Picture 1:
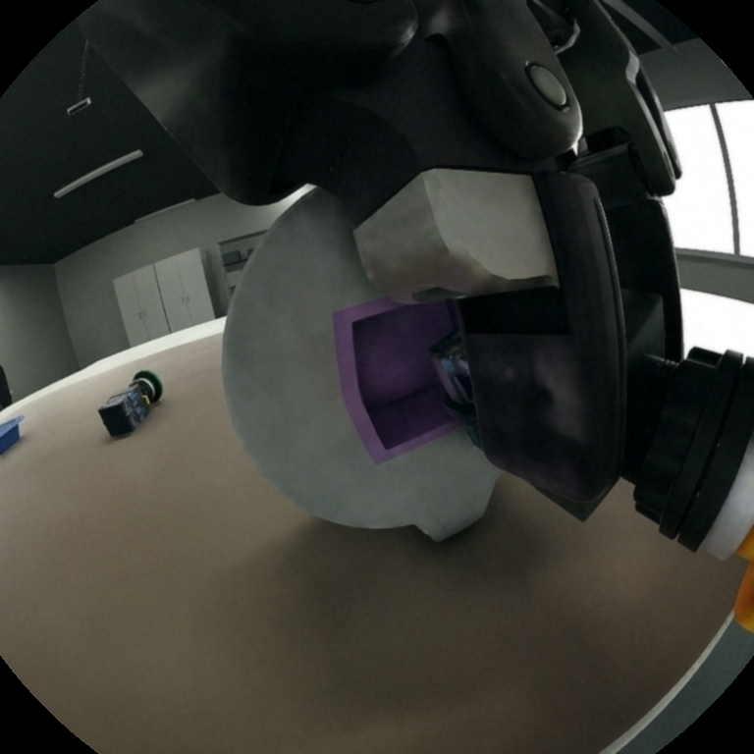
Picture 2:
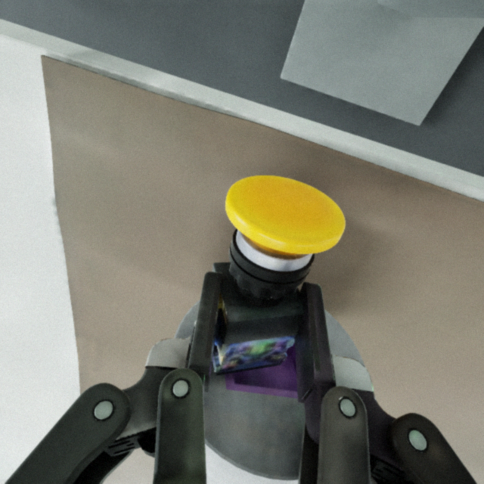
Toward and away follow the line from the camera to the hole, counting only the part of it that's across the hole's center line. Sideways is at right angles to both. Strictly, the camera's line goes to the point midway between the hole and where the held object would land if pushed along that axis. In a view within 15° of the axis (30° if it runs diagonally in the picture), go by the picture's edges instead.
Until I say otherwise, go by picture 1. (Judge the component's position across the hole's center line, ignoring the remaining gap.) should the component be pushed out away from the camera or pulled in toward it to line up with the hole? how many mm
pulled in toward the camera, 14.4 mm
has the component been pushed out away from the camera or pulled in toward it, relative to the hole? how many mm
pushed out away from the camera, 14.4 mm
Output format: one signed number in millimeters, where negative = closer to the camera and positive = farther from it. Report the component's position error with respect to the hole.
14.4
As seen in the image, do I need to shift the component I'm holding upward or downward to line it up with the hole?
downward
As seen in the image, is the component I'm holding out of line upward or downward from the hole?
upward
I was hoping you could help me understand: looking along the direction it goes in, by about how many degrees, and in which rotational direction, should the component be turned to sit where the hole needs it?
17° clockwise
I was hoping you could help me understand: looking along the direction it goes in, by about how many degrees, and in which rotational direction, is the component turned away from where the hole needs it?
17° counterclockwise
